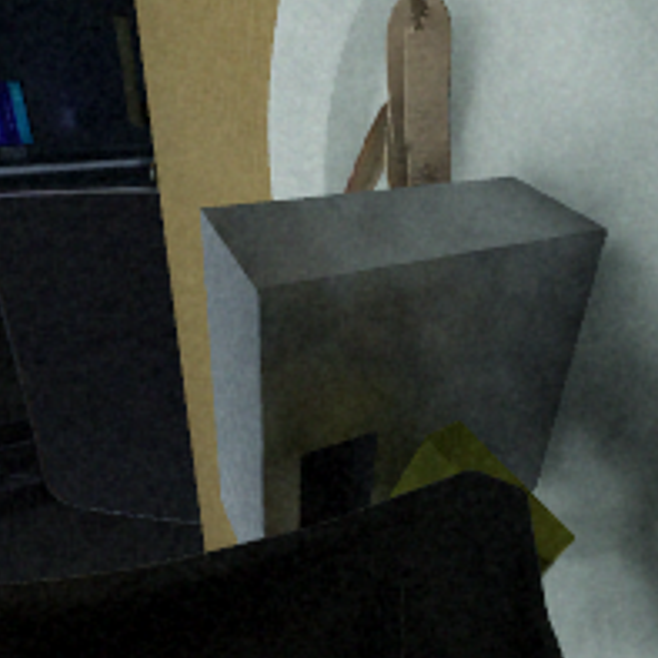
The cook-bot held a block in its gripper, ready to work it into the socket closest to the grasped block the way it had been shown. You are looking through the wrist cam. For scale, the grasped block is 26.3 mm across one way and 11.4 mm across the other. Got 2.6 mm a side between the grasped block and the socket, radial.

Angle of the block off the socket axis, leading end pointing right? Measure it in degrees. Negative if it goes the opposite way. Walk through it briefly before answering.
Leading end at (417, 468)
10 mm back along its center line: (449, 504)
If it were straight, that would be at (442, 502)
The difference has a component of 5.3 px right
At about 5.03 px/mm, that's 5.3 / 5.03 = 1.1 mm
Its back end leans asin(1.1 / 10) = 6° that way, so its leading end points left
Answer: -6
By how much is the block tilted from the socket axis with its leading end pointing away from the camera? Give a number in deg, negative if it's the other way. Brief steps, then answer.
If it were straight, the block would be seen about 55° from end-on
It's seen about 74° from end-on
Its back end leans 74 - 55 = 19° farther from the camera, so its leading end points closer to the camera
Answer: -19
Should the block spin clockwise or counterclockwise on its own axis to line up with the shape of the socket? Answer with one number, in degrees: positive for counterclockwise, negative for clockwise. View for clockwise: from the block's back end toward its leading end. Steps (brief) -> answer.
Across its leading end, its midline runs from (392, 507) to (443, 425)
Matched to the socket, that would run from (402, 501) to (433, 431)
So it's rolled about 14° clockwise
Answer: 14
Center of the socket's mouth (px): (337, 498)
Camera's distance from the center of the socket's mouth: 13.9 cm
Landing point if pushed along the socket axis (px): (405, 453)
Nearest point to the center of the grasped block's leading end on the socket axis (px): (347, 516)
